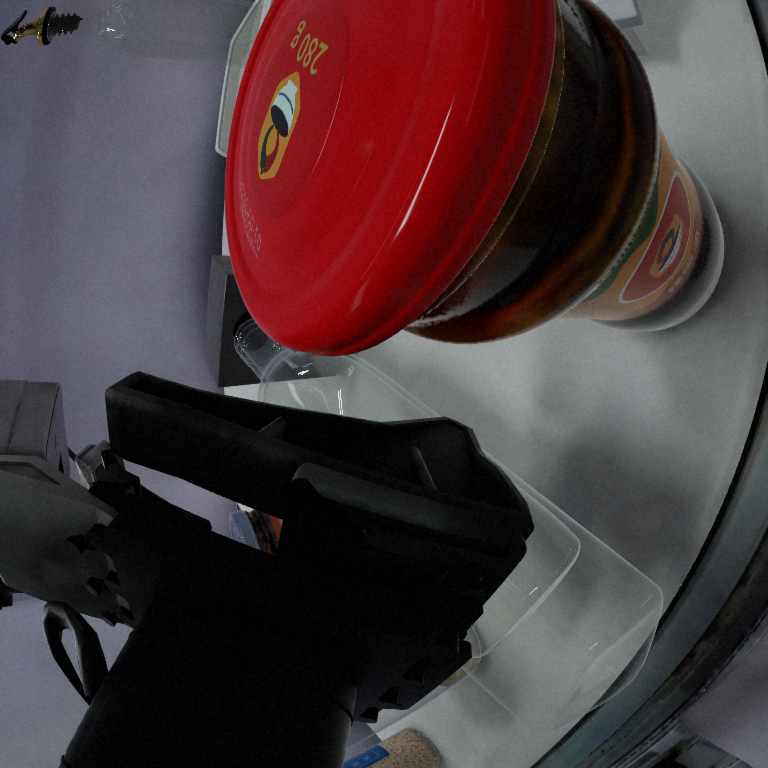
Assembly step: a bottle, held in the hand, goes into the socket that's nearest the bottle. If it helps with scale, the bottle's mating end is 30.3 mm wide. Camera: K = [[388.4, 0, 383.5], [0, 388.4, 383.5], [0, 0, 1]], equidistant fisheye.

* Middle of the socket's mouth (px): (254, 330)
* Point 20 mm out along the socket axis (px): (264, 343)

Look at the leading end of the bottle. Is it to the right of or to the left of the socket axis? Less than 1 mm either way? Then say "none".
Left

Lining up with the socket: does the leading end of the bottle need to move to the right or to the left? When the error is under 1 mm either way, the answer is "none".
Right
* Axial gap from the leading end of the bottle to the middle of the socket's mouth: 5.8 mm
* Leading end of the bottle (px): (253, 337)
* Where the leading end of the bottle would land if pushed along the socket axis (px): (250, 333)
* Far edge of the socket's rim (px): (265, 345)

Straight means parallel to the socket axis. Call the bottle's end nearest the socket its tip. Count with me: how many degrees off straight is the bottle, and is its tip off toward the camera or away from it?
4 degrees, toward the camera.

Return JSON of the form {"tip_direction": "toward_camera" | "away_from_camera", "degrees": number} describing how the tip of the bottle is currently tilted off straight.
{"tip_direction": "toward_camera", "degrees": 4}

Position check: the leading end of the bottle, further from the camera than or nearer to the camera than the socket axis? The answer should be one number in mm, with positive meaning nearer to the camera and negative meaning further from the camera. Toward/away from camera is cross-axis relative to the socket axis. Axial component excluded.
-0.4

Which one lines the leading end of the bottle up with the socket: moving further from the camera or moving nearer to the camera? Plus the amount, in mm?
Nearer, 0.4 mm
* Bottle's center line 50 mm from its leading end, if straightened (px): (279, 375)
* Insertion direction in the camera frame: [-0.55, -0.52, 0.65]

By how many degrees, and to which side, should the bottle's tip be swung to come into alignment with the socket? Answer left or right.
5 degrees, right

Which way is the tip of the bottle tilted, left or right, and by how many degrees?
Left, 5 degrees
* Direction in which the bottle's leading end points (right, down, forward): [-0.64, -0.50, 0.58]
